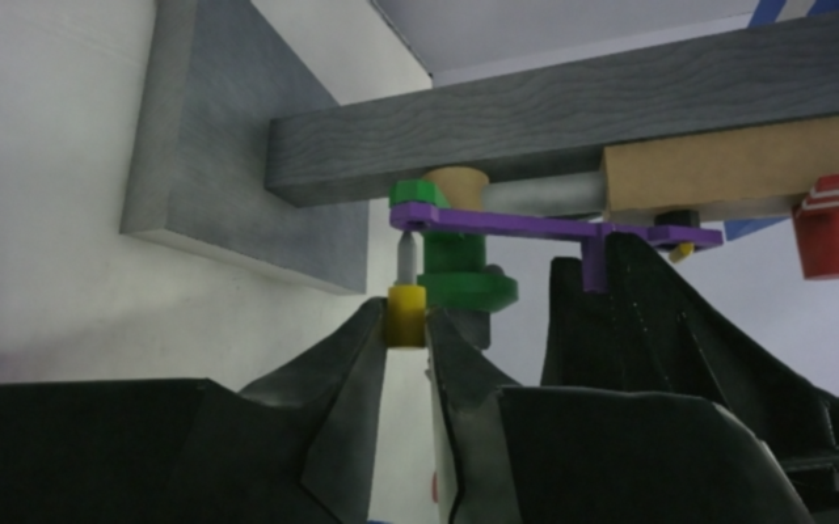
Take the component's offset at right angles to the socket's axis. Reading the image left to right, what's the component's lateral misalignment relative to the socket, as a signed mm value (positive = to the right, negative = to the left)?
-3 mm
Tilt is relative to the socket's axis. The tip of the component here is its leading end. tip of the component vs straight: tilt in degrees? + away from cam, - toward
+5°
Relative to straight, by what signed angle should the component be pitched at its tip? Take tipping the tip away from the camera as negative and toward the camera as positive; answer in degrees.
+5°
